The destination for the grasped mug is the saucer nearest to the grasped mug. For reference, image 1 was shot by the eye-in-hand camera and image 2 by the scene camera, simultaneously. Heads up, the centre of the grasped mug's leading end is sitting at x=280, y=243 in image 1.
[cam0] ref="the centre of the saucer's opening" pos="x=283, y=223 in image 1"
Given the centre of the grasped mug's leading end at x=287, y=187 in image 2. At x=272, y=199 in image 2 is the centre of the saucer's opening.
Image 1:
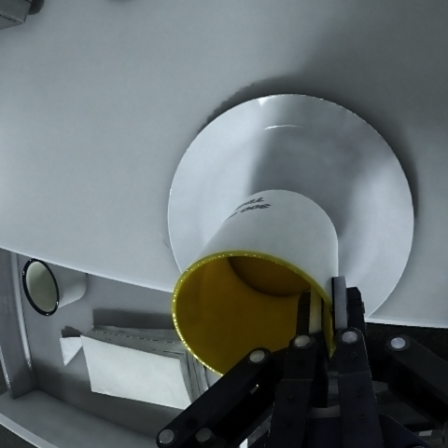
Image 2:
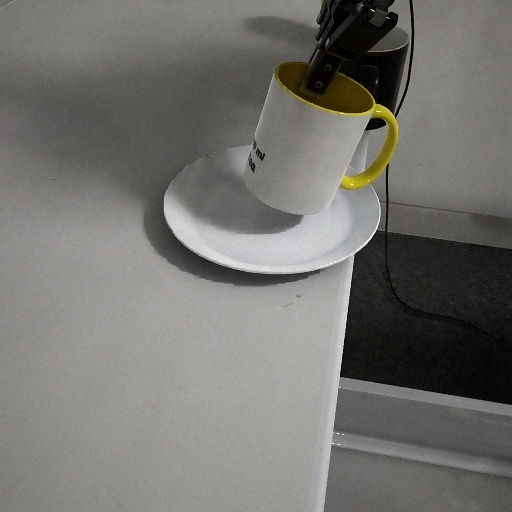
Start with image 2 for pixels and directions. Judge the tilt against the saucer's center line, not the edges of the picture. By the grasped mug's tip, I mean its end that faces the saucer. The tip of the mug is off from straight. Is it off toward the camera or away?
toward

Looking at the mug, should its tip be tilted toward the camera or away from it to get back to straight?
away

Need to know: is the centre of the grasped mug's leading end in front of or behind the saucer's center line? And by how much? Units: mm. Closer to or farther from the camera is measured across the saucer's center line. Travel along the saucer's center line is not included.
In front, 0.3 mm

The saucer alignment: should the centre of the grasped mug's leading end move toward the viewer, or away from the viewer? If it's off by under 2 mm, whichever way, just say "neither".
neither

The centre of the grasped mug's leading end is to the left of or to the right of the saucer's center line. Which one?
Right

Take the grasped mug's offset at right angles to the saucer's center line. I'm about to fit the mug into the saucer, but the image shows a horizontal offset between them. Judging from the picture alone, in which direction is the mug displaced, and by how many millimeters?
Right, 12.2 mm.
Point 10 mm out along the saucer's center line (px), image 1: x=280, y=225
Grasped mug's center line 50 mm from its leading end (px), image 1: x=267, y=280
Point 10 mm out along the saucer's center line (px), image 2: x=272, y=190
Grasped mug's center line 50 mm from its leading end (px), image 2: x=306, y=137
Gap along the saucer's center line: 14.1 mm
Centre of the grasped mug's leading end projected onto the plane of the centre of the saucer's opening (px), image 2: x=286, y=200
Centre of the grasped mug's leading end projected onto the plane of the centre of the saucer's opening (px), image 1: x=284, y=240

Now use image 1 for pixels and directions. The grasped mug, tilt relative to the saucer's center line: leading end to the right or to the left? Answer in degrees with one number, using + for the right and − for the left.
-3

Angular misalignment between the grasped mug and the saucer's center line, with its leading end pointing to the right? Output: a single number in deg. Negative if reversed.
-3
